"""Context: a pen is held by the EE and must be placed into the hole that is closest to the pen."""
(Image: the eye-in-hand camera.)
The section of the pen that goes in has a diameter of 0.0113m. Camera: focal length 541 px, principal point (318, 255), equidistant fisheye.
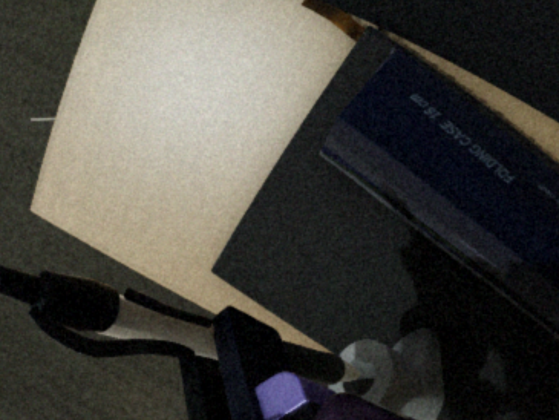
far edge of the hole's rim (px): (344, 370)
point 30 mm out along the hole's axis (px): (305, 353)
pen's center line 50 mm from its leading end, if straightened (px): (260, 332)
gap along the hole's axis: 2.3 mm
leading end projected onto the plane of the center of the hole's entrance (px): (359, 376)

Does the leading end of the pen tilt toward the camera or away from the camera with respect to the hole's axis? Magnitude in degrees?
away, 14 degrees

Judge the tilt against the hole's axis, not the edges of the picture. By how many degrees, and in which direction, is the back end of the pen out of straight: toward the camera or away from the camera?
14°, toward the camera

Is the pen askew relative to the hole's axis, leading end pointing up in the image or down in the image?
up
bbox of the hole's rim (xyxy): [342, 356, 375, 397]
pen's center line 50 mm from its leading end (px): (277, 356)
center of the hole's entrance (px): (358, 376)
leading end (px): (356, 374)
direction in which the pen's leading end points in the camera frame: [0.54, 0.29, 0.79]

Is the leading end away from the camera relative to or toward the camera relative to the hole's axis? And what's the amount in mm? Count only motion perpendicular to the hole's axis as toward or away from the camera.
toward, 0.4 mm
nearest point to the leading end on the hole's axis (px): (355, 375)

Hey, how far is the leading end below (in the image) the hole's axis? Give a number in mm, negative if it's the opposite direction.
-0.4
